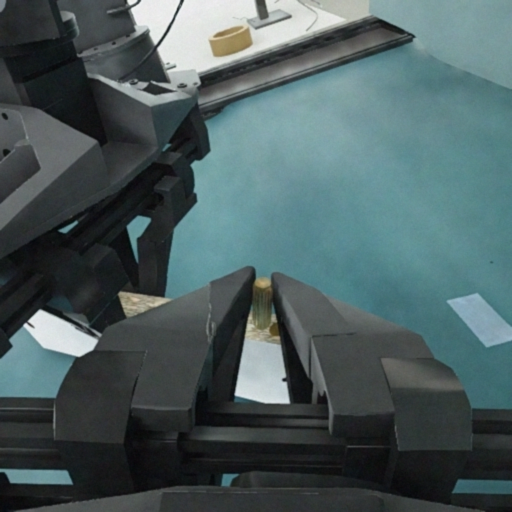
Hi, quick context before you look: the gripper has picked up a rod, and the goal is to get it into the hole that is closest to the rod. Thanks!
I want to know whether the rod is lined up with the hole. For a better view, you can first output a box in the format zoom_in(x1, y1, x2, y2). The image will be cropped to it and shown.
zoom_in(210, 260, 310, 360)
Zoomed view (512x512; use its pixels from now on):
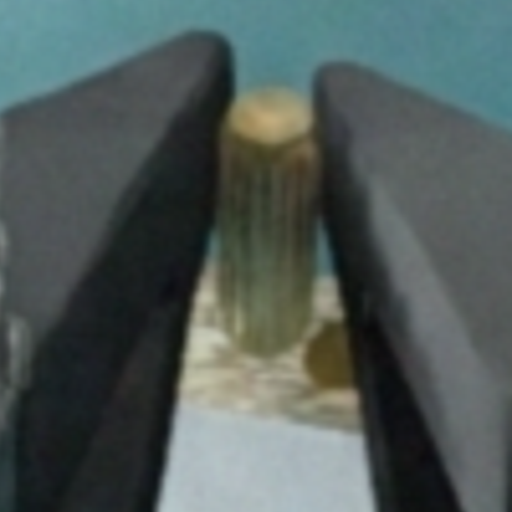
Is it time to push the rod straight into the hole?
No. Tilt the rod's upper end 14.9 degrees left and 5.6 degrees to the far side, pivoting on its bottom. Move the rod 6.0 mm right. Then guide it straight in.
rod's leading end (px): (263, 333)
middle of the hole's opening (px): (349, 353)
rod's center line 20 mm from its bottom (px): (270, 158)
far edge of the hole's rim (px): (336, 320)
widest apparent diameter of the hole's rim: 98 px
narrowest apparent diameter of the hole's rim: 72 px
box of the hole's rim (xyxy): [301, 316, 396, 392]
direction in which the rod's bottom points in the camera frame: [-0.02, 0.76, 0.65]
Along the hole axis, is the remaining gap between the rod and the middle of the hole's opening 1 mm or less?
no
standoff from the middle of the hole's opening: 6.3 mm
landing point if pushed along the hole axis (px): (282, 383)
